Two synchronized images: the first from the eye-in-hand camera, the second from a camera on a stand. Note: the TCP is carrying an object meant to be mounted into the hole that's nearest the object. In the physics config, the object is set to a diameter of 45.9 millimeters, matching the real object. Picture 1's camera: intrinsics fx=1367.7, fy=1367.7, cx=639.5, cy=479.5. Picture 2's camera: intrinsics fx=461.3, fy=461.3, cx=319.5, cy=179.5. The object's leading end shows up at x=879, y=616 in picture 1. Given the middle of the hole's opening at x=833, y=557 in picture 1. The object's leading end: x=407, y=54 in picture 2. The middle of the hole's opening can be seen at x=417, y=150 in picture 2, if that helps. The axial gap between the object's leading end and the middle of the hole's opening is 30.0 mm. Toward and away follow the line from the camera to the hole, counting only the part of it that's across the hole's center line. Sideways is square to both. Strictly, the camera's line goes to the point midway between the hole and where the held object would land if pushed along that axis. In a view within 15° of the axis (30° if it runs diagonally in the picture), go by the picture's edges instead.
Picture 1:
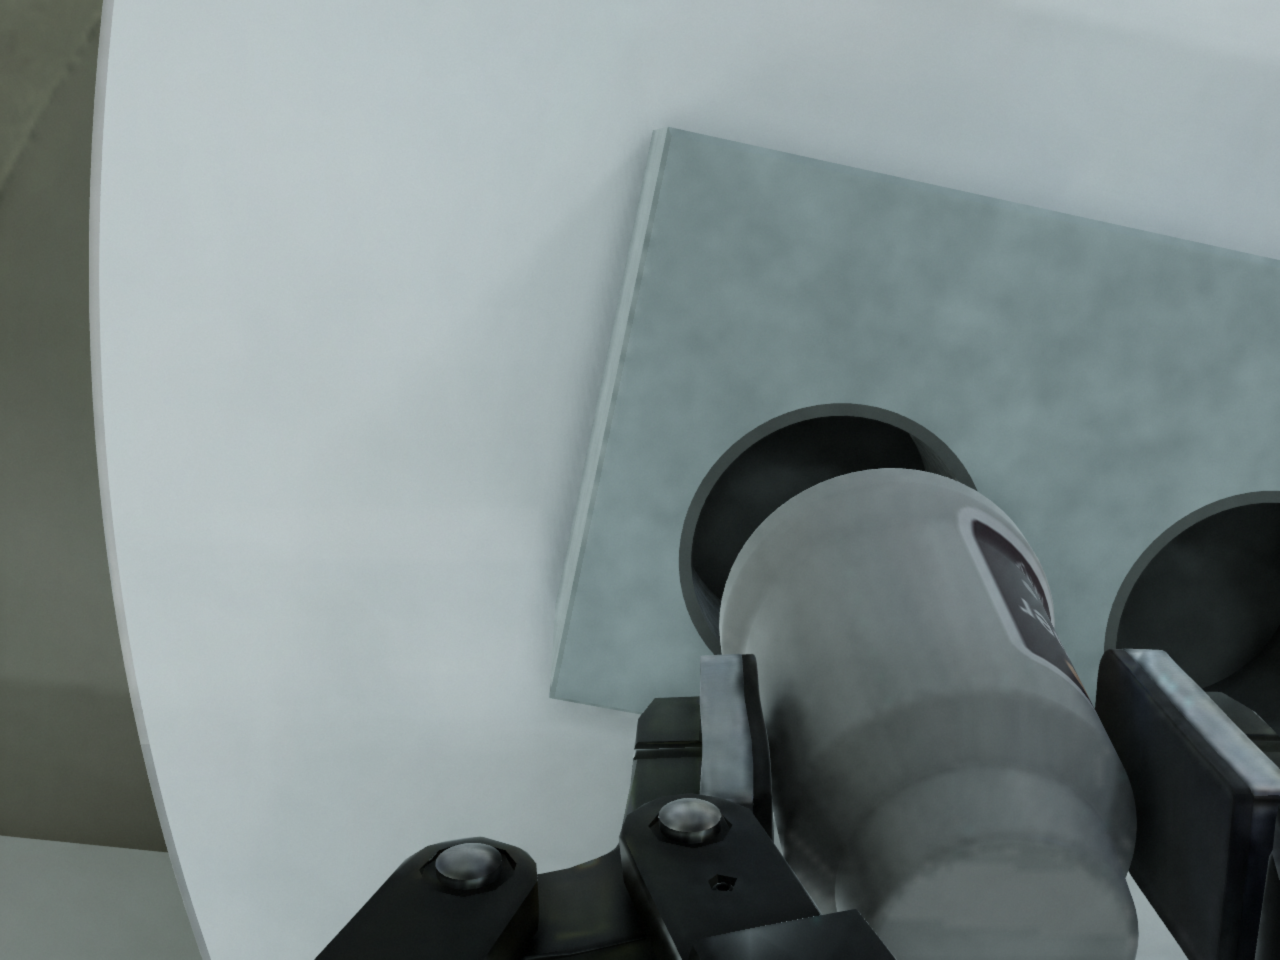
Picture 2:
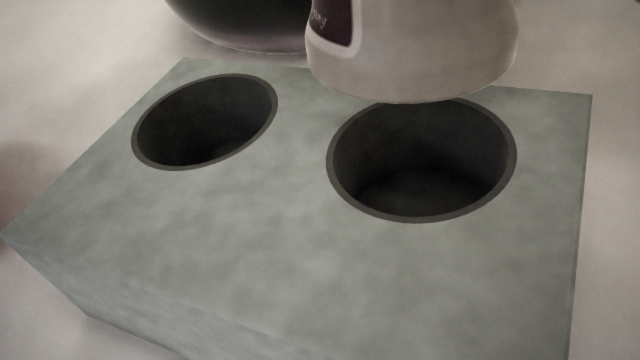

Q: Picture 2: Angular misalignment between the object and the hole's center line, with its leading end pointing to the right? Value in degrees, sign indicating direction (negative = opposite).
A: -4

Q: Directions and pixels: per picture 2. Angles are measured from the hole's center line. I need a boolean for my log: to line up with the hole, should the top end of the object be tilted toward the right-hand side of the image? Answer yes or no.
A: no

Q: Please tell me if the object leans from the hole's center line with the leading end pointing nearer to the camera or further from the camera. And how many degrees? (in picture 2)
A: 7° nearer

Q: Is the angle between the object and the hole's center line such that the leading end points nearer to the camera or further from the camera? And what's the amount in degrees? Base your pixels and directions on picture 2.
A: 7° nearer

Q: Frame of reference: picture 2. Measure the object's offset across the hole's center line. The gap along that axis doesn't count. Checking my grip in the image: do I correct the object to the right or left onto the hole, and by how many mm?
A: Right, 1.2 mm

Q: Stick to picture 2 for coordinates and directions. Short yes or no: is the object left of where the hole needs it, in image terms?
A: Yes
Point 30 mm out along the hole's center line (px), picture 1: x=870, y=618
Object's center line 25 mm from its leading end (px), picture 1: x=908, y=706
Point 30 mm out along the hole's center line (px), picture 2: x=413, y=53
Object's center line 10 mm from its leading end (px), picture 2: x=408, y=10
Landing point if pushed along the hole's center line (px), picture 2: x=412, y=150
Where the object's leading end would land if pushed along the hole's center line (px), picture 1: x=841, y=555
